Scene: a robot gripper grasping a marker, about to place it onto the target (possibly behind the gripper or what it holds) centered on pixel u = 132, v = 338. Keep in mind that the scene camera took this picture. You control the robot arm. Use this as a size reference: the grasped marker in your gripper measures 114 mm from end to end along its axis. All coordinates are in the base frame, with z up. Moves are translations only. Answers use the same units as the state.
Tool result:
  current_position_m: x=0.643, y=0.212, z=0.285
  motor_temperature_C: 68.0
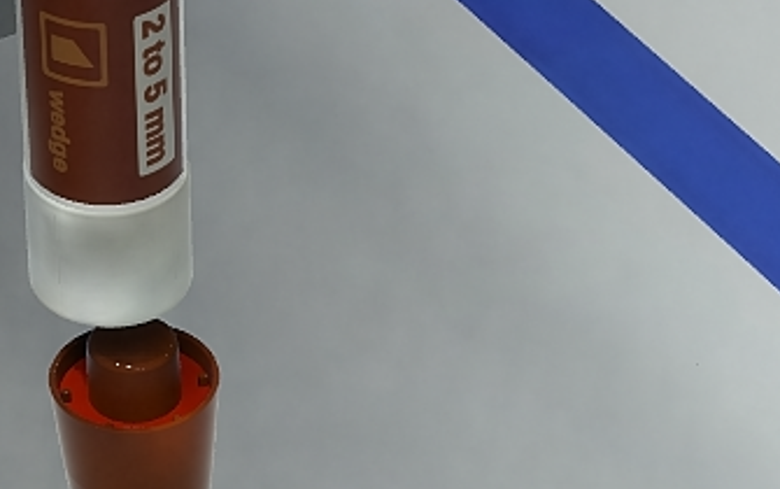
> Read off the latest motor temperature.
68.0 C
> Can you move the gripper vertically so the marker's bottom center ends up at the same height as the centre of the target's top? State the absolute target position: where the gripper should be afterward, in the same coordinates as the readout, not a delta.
x=0.643, y=0.212, z=0.278
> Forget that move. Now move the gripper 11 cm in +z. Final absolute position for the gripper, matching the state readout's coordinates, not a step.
x=0.643, y=0.212, z=0.395
